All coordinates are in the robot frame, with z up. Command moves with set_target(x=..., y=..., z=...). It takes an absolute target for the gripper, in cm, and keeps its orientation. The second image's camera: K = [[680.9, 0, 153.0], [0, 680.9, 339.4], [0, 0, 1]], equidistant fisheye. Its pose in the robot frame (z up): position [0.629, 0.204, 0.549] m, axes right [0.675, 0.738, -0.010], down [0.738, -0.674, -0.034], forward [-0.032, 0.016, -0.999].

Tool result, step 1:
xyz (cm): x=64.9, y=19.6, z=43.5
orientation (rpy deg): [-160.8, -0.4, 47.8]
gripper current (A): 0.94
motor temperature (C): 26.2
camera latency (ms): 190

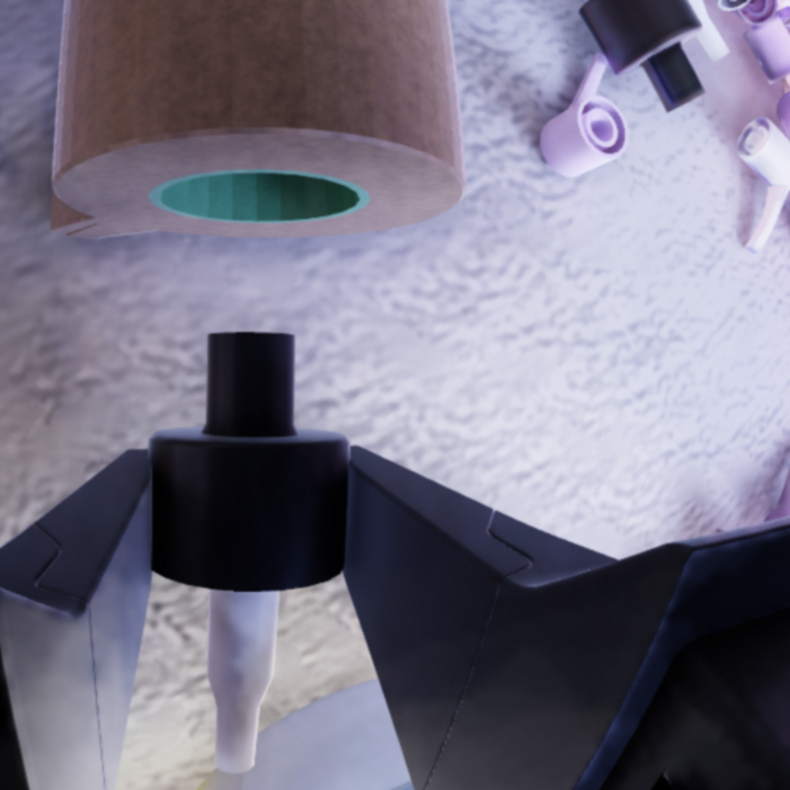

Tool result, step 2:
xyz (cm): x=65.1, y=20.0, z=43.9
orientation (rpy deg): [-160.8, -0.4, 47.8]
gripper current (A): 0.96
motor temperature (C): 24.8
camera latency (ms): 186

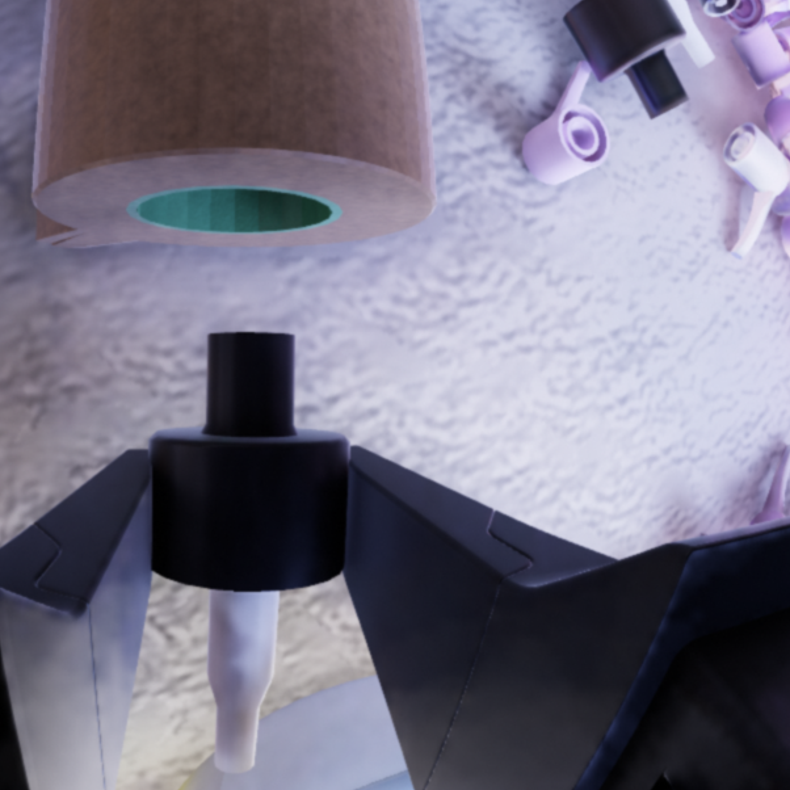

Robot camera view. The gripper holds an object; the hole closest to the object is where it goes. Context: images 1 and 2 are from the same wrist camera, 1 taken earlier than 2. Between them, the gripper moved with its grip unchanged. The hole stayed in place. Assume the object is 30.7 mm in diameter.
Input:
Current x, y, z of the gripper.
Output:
x=65.1, y=20.0, z=43.9
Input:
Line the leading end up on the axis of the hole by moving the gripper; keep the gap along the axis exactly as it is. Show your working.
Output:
Now at x=65.1, y=20.0, z=43.9
Move by x=-0.1, y=-0.1, z=-0.8
x: 65.1 - 0.1 = 65.0
y: 20.0 - 0.1 = 19.9
z: 43.9 - 0.8 = 43.1
Final answer: set_target(x=65.0, y=19.9, z=43.1)
